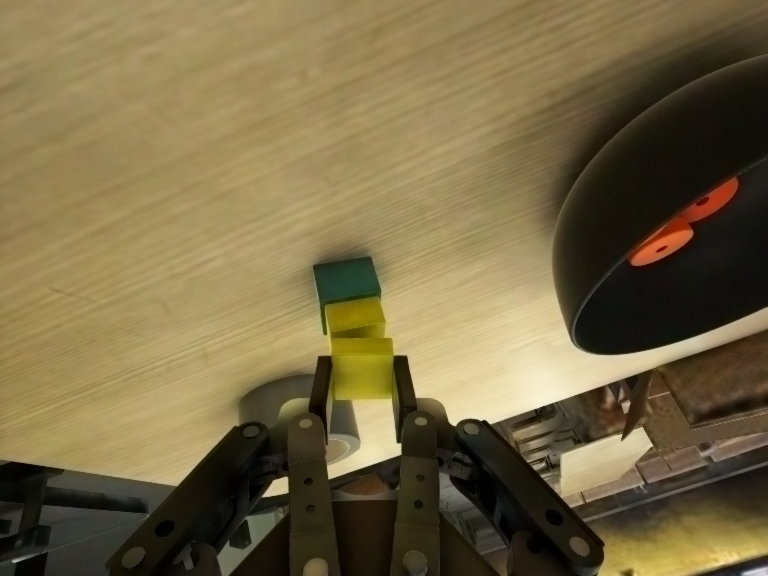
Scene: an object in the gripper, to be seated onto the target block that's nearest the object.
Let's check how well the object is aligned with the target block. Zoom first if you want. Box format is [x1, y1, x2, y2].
[310, 290, 440, 420]
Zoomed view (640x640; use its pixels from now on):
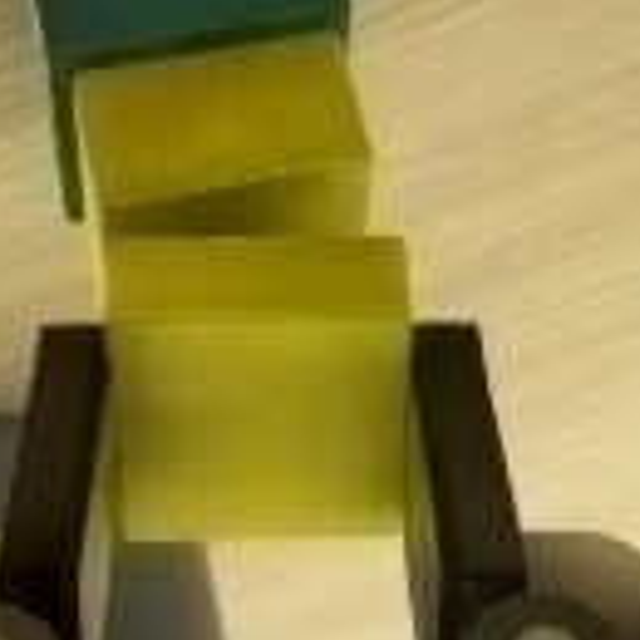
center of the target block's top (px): (238, 265)
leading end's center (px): (260, 349)
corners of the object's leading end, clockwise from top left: (109, 232), (407, 229), (397, 455), (126, 459)
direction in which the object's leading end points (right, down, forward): [-0.04, -0.60, 0.80]
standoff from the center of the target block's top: 12.2 mm
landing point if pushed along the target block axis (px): (235, 243)
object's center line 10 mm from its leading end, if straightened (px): (282, 442)
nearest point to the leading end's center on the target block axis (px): (263, 371)
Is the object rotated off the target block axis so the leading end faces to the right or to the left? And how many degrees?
10 degrees right
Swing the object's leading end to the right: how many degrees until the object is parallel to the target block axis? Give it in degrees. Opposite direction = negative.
-10
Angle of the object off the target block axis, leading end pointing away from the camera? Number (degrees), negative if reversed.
18
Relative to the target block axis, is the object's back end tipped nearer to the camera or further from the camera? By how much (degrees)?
18 degrees nearer
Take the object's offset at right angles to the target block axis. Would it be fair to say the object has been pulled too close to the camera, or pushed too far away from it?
pulled
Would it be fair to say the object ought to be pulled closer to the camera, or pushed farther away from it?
pushed
